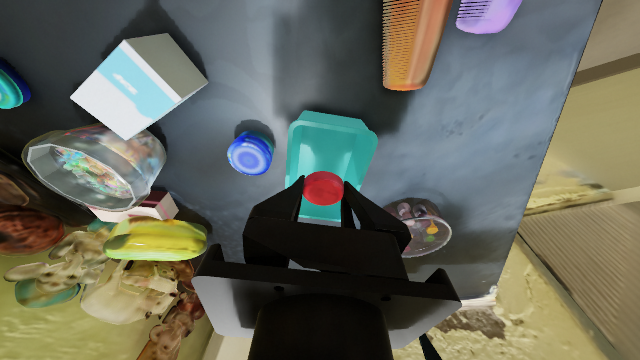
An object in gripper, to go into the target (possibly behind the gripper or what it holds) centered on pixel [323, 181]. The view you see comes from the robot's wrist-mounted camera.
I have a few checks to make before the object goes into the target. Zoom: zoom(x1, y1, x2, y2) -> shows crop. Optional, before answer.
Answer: zoom(240, 90, 400, 250)
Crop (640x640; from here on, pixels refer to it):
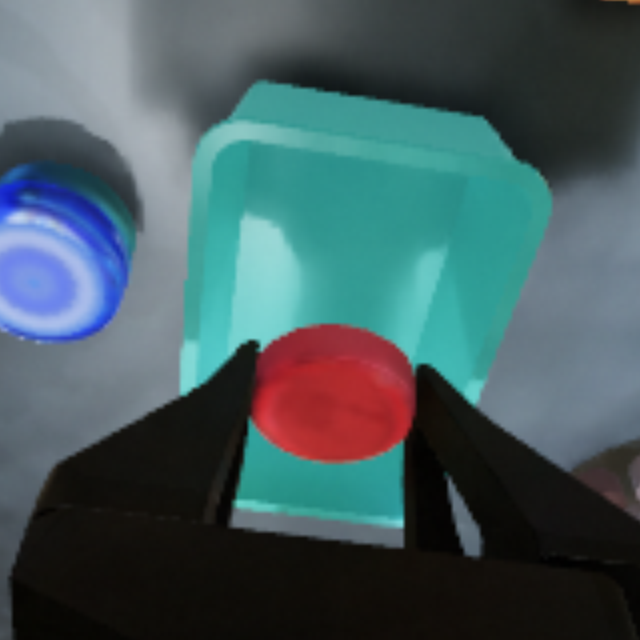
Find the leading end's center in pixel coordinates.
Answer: (333, 380)
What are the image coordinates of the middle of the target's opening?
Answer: (334, 366)
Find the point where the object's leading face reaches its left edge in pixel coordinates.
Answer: (252, 376)
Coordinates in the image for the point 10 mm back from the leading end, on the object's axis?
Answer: (331, 416)
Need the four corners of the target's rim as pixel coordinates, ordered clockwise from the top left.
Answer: (213, 133), (543, 186), (415, 521), (187, 492)
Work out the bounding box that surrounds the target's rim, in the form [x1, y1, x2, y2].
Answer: [187, 133, 543, 521]
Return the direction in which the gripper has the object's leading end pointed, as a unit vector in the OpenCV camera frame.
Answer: [0.06, -0.73, 0.68]
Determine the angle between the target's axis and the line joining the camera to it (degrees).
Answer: 41.3°
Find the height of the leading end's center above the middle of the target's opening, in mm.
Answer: 5.5 mm
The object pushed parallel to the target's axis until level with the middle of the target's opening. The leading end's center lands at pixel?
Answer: (334, 363)
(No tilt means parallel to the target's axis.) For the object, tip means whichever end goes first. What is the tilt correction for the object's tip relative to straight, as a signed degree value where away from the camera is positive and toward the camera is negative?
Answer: +6.0°
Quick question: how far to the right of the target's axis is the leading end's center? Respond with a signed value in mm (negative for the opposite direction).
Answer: -0.2
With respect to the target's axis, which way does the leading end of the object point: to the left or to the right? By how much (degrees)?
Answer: Right, 1.1°
